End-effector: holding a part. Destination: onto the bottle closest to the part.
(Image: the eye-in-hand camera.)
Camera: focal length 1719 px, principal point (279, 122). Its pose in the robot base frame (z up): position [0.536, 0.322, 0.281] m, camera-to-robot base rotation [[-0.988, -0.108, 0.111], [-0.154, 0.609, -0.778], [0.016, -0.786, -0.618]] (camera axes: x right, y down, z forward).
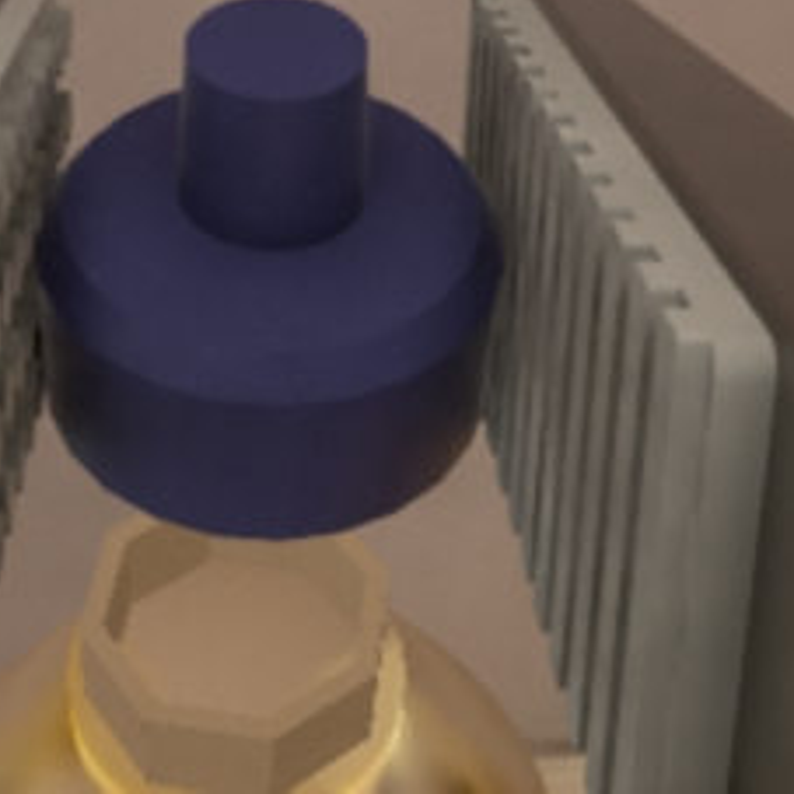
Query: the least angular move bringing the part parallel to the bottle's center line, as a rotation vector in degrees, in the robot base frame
[-1, 1, 0]
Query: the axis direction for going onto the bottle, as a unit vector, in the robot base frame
[0.00, 0.00, -1.00]
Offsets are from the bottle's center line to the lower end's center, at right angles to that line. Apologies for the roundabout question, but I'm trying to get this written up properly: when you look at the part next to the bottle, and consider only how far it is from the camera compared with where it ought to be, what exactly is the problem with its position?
It's too far from the camera
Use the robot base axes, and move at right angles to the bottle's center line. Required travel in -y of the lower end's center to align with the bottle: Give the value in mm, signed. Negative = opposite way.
-1.9
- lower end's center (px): (266, 363)
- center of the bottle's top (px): (238, 600)
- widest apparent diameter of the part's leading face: 444 px
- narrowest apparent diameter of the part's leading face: 321 px
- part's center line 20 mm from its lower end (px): (275, 78)
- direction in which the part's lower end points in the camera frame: [-0.03, 0.79, 0.61]
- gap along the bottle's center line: 19.5 mm
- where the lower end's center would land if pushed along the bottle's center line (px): (262, 578)
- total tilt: 1°
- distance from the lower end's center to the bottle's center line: 2.3 mm
